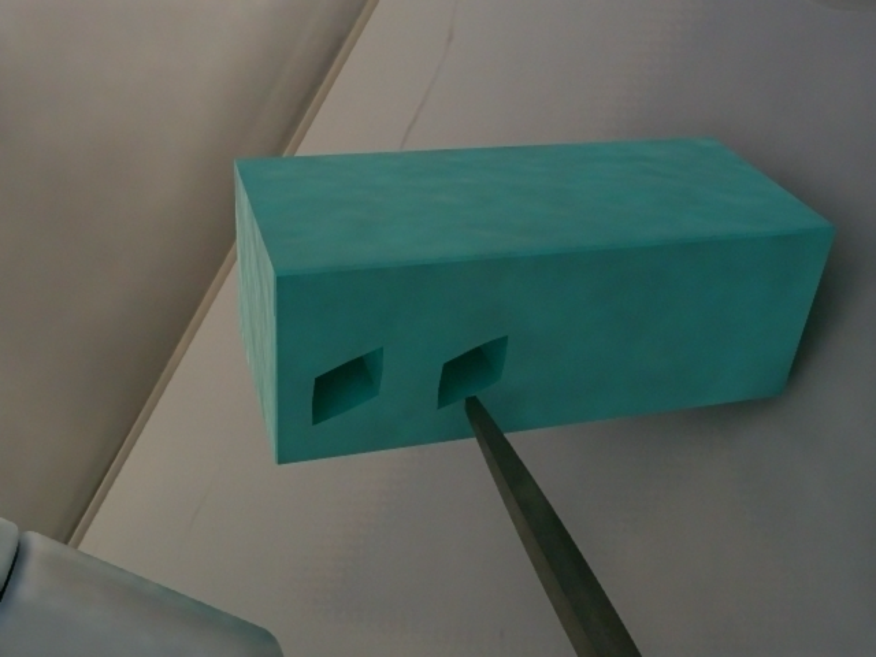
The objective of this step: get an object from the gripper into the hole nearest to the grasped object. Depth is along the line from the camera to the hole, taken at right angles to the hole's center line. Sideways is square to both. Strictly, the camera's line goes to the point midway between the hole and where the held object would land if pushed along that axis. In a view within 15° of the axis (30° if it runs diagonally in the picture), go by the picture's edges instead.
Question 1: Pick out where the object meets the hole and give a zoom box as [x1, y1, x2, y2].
[290, 230, 600, 540]
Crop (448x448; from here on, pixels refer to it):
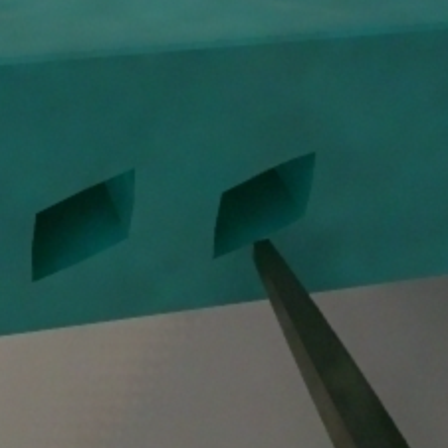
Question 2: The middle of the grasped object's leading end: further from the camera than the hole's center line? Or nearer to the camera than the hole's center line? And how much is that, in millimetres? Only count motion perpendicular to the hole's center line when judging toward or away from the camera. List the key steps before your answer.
Leading end at [258, 245], hole at [263, 204]
Gap along the axis ≈ 0.9 mm
Pushed straight in, it lands at [255, 239]
Its miss has a component of 26.0 px further from the camera
Scale that way ≈ 8.0 px/mm
Offset = 26.0 / 8.0 = 3.2 mm
Final answer: further, 3.2 mm
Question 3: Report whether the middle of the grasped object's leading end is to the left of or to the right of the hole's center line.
left
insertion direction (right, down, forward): [-0.30, -0.53, 0.79]
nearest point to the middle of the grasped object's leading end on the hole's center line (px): [267, 210]
